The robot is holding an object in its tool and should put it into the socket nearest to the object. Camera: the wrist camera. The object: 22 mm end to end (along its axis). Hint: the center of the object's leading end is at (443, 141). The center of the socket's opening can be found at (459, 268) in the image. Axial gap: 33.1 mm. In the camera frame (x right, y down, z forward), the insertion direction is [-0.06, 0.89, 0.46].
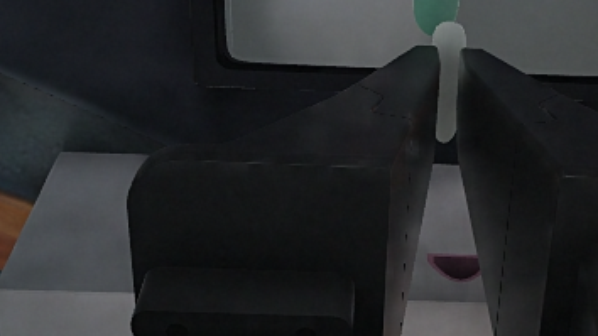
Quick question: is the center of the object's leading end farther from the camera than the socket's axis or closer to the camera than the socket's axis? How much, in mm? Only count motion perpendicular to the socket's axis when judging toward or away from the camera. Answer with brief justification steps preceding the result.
Leading end at (443, 141), socket at (459, 268)
Gap along the axis ≈ 33.1 mm
Pushed straight in, it lands at (434, 283)
Its miss has a component of 17.4 px closer to the camera
Scale that way ≈ 3.6 px/mm
Offset = 17.4 / 3.6 = 4.8 mm
=> 4.8 mm closer
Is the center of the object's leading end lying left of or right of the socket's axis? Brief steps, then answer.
Leading end at (443, 141), socket at (459, 268)
Gap along the axis ≈ 33.1 mm
Pushed straight in, it lands at (434, 283)
Its miss has a component of 24.4 px left
Scale that way ≈ 5.18 px/mm
Offset = 24.4 / 5.18 = 4.7 mm
=> left
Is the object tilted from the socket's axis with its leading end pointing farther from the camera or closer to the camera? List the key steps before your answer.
If it were straight, the object would be seen about 54° from end-on
It's seen about 70° from end-on
Its rear end leans 70 - 54 = 16° farther from the camera, so its leading end points closer to the camera
=> closer
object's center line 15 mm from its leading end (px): (448, 60)
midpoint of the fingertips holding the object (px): (451, 65)
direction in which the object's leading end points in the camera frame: [-0.05, 0.98, 0.20]
